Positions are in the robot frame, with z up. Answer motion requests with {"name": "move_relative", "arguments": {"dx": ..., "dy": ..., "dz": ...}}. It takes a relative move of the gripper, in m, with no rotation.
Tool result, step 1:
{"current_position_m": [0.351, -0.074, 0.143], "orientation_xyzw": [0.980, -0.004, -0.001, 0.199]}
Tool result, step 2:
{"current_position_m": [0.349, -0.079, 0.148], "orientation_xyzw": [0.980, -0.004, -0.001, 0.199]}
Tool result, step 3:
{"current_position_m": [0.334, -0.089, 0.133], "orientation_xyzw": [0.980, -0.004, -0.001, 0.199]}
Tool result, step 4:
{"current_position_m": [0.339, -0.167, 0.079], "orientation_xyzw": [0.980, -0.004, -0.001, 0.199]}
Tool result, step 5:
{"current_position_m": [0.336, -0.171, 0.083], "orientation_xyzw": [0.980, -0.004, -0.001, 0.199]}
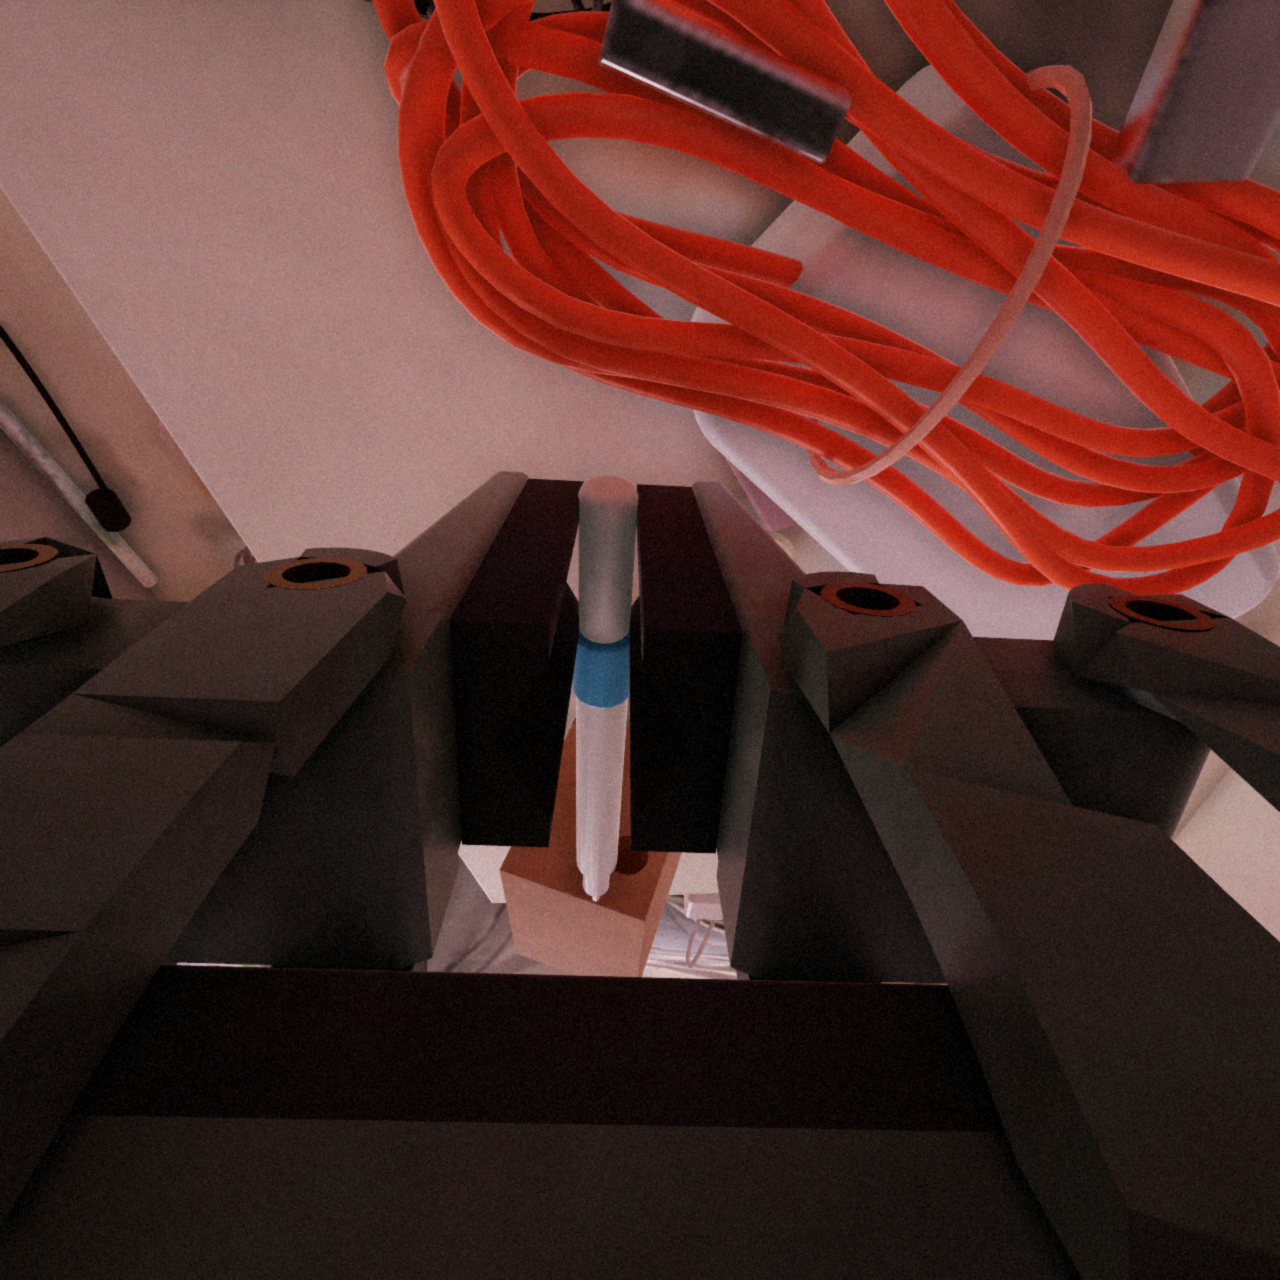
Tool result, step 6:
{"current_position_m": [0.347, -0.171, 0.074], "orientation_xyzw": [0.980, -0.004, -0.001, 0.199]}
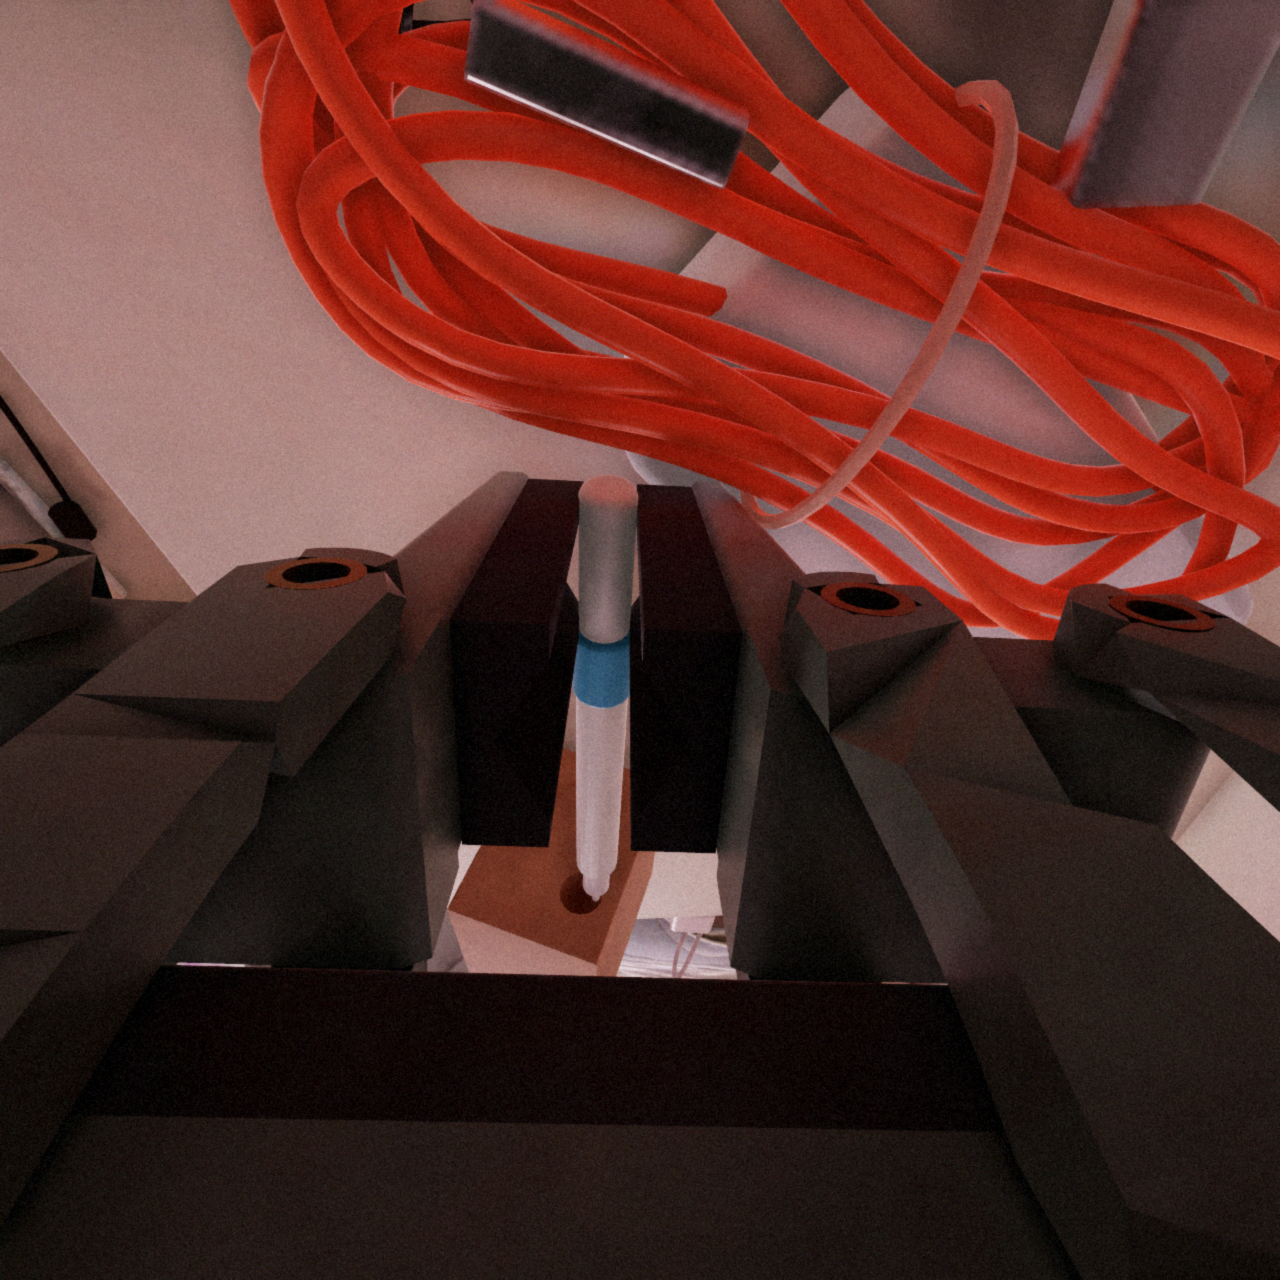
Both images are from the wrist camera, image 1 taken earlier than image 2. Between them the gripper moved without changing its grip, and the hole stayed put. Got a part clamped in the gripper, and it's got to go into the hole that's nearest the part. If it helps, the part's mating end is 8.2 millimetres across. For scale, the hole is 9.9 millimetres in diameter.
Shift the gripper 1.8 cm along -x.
{"name": "move_relative", "arguments": {"dx": -0.018, "dy": 0.000, "dz": 0.000}}
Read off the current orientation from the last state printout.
[0.980, -0.004, -0.001, 0.199]
